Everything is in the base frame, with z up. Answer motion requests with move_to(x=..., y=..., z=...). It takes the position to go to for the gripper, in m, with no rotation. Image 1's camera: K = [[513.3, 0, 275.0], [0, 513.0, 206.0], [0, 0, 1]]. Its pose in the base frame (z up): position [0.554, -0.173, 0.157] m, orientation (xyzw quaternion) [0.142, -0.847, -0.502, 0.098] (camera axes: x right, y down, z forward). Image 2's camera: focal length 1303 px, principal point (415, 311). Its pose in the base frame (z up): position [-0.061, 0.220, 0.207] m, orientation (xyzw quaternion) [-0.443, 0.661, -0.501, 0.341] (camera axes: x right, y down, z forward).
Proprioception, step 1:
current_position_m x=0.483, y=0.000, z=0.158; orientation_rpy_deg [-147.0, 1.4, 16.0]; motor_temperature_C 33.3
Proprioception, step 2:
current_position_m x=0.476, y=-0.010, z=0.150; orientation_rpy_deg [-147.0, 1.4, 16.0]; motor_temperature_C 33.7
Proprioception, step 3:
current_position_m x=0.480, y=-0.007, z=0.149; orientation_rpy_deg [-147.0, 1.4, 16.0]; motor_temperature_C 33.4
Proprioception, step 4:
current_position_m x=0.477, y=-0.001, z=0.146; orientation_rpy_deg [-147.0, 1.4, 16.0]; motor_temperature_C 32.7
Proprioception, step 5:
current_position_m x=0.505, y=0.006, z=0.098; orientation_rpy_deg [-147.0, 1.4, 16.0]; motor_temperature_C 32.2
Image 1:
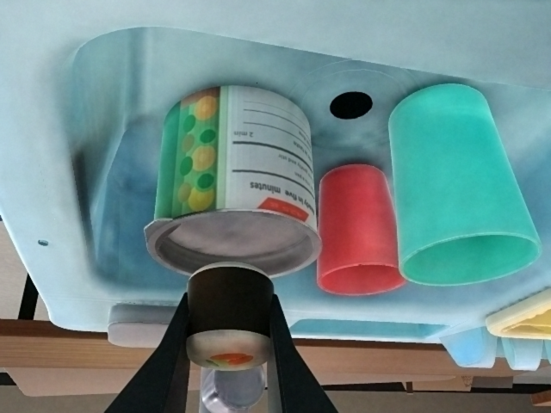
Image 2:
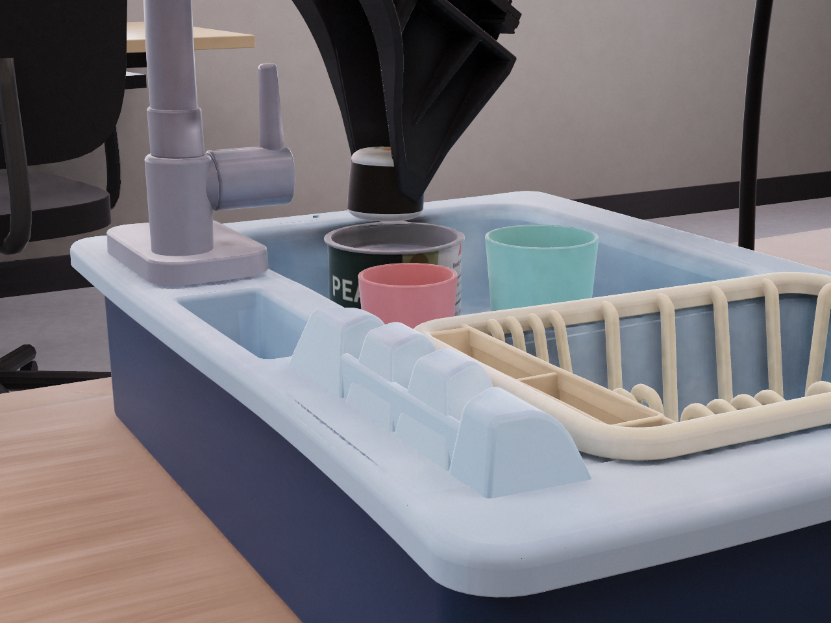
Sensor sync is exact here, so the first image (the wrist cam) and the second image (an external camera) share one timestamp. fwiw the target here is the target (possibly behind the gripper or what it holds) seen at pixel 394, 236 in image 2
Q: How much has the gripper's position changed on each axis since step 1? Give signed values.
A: x=0.022, y=0.006, z=-0.060
